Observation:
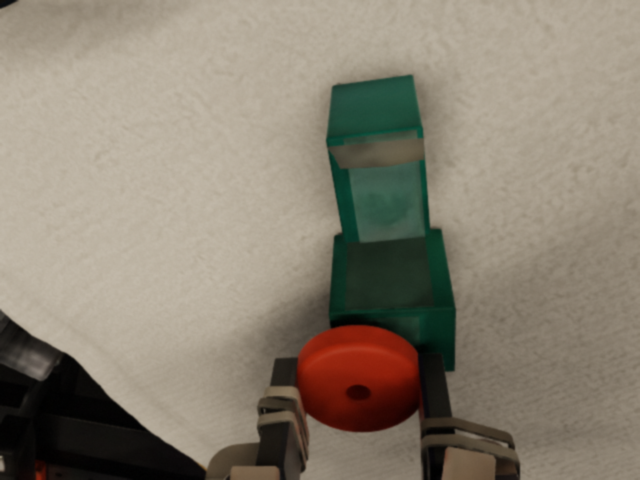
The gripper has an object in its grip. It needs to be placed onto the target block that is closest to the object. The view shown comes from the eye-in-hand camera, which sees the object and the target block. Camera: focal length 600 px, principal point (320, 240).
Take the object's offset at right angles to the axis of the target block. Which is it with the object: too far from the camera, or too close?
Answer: Too far from the camera, 3.8 mm.
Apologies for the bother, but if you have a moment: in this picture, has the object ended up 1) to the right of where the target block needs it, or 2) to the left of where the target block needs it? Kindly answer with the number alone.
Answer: 2
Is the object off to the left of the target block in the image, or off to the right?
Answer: It's off to the left.
